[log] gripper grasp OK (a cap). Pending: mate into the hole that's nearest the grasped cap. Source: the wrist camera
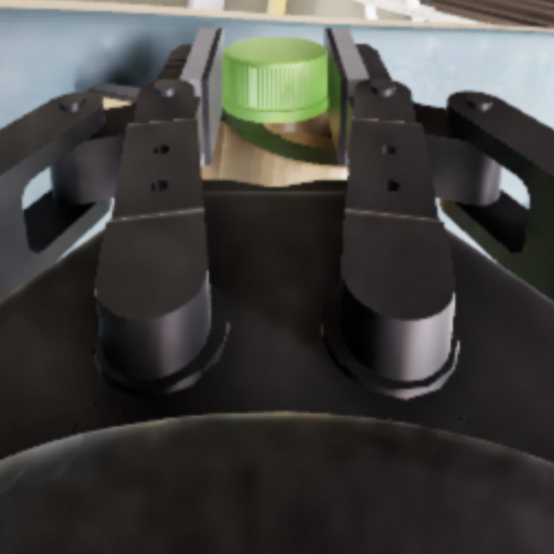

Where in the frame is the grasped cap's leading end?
x=275, y=102
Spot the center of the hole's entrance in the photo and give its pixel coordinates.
x=314, y=123
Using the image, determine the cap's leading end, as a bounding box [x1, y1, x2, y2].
[222, 85, 328, 123]
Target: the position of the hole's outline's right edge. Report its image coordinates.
x=368, y=131
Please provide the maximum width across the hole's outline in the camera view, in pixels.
109 px
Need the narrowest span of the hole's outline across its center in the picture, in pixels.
42 px
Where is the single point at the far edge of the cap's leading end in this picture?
x=279, y=85
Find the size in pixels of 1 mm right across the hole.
3.5
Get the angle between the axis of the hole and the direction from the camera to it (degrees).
68°
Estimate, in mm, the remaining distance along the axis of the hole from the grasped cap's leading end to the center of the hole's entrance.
5 mm
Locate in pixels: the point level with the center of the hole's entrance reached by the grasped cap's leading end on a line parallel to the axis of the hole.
x=273, y=119
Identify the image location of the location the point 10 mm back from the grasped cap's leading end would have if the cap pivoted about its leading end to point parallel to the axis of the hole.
x=279, y=68
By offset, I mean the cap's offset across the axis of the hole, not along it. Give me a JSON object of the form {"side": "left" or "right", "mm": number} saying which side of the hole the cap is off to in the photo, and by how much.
{"side": "left", "mm": 12}
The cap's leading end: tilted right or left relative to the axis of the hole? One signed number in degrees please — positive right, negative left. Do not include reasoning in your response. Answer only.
7
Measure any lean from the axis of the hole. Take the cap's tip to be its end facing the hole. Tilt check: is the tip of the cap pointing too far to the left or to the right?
right
